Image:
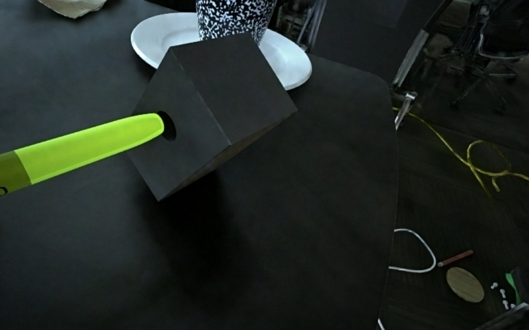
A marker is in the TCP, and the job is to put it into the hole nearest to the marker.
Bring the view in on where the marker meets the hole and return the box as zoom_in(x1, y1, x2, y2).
zoom_in(50, 40, 220, 210)
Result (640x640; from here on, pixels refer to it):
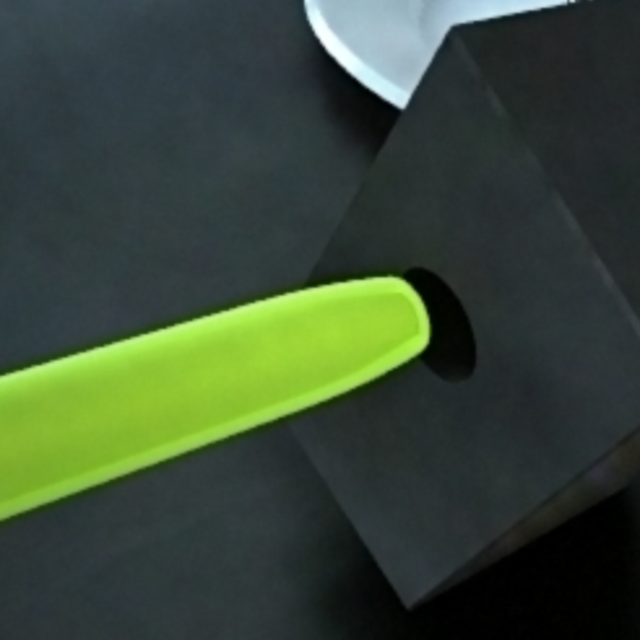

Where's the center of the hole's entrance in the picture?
(436, 326)

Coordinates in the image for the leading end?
(412, 312)

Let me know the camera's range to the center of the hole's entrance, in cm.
15.0 cm

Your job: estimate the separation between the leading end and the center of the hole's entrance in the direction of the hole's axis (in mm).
3.7

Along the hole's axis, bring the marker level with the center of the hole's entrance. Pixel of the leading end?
(438, 302)

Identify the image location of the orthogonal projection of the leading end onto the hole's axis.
(410, 336)

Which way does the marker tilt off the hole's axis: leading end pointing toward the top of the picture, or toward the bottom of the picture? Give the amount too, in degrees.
2.3° down

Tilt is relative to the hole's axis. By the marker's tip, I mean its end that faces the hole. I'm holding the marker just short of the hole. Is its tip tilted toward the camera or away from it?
Toward the camera.

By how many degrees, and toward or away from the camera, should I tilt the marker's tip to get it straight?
4.0 degrees, away from the camera.

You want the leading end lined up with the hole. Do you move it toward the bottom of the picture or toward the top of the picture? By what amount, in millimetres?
2.5 mm down

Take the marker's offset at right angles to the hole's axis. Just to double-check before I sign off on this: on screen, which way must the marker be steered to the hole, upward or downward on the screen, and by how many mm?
Downward, 2.5 mm

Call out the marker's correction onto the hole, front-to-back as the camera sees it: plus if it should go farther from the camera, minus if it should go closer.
+2.7 mm

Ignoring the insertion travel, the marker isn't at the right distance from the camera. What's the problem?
It's too close to the camera.
